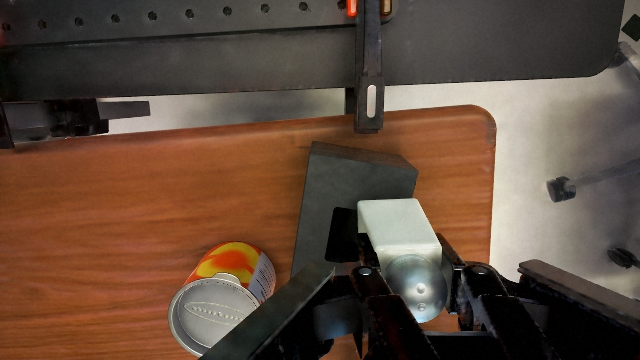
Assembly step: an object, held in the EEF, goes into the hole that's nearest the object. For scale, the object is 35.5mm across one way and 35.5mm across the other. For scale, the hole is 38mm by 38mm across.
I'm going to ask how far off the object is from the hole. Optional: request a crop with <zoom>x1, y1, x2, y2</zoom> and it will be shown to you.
<zoom>260, 100, 520, 360</zoom>
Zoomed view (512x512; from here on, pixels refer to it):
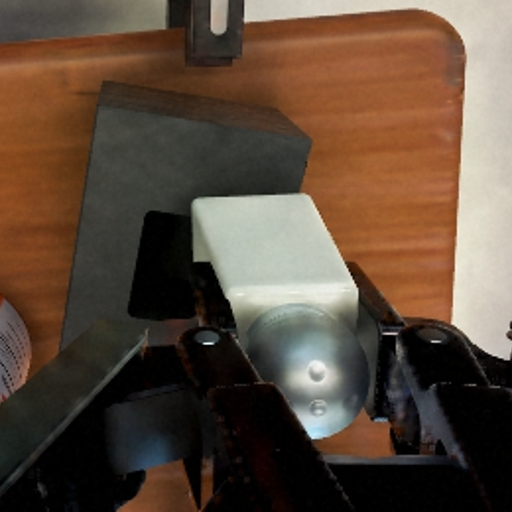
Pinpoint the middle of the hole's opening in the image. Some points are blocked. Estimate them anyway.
[193, 273]
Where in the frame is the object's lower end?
[250, 250]
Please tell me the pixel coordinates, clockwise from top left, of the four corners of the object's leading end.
[191, 197], [310, 192], [308, 301], [193, 305]
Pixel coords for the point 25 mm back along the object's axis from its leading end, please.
[265, 285]
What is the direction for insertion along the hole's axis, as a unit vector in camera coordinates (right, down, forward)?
[0.01, -0.26, 0.97]
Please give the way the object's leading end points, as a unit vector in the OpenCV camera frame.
[0.03, -0.25, 0.97]
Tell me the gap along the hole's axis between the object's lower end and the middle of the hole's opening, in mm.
9.1 mm
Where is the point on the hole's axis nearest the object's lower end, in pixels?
[196, 285]
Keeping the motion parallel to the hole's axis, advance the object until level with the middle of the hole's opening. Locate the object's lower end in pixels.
[245, 238]
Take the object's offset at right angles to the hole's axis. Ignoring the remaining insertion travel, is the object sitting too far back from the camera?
No.
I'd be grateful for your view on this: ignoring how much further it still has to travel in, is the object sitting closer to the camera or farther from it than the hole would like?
closer
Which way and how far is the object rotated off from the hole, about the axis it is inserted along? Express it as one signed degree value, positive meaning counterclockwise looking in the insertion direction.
+12.2°
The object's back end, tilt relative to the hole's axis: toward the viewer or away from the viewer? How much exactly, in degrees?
toward, 1.1°
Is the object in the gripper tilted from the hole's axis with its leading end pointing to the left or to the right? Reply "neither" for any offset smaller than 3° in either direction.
neither
